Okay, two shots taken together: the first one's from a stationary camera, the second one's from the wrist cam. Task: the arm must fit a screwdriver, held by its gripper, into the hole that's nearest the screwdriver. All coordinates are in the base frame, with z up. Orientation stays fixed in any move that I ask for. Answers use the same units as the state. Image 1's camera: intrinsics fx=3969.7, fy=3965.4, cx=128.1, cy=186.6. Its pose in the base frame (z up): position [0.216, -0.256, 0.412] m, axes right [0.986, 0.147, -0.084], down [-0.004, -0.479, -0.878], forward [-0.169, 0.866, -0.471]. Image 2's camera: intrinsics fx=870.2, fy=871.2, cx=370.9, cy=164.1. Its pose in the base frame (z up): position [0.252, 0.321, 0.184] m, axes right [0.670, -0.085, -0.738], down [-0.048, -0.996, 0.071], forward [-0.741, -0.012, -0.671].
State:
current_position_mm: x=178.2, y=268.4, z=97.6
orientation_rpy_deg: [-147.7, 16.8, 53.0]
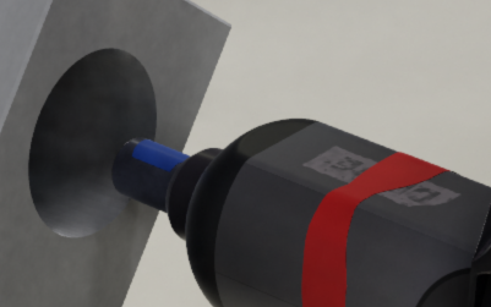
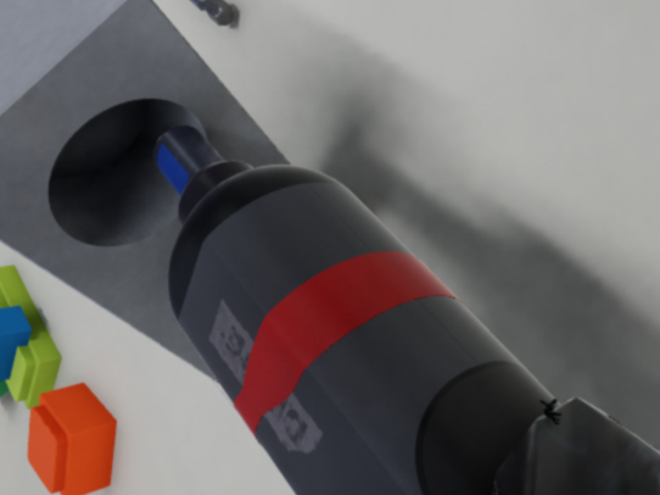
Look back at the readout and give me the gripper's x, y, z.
x=178.2, y=268.4, z=97.6
